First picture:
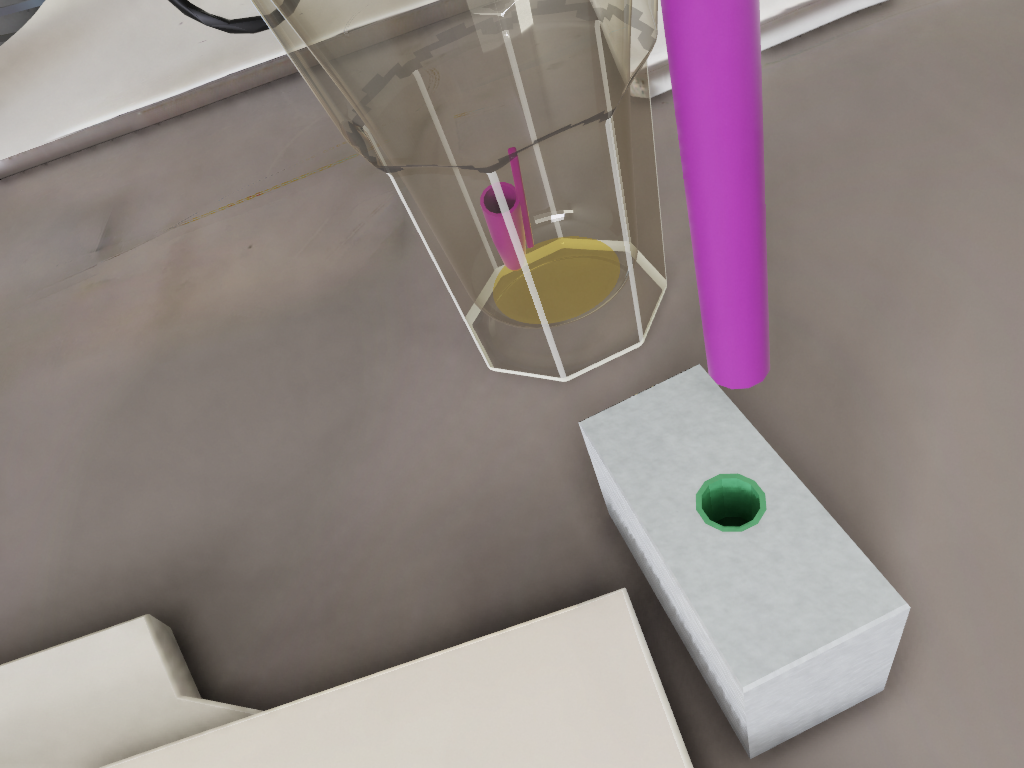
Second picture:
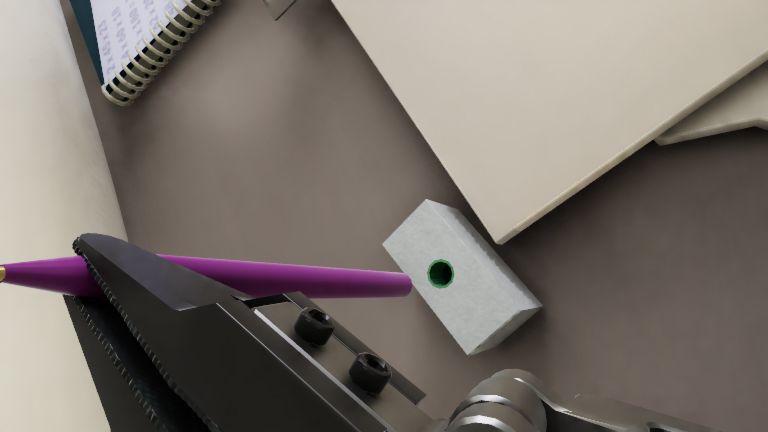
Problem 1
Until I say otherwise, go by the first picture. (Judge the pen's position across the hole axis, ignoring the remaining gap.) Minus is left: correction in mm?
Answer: -2.7 mm

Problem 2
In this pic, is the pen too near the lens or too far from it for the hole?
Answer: Too far

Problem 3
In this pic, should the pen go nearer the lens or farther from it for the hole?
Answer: Nearer

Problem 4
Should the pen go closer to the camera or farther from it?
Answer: Closer
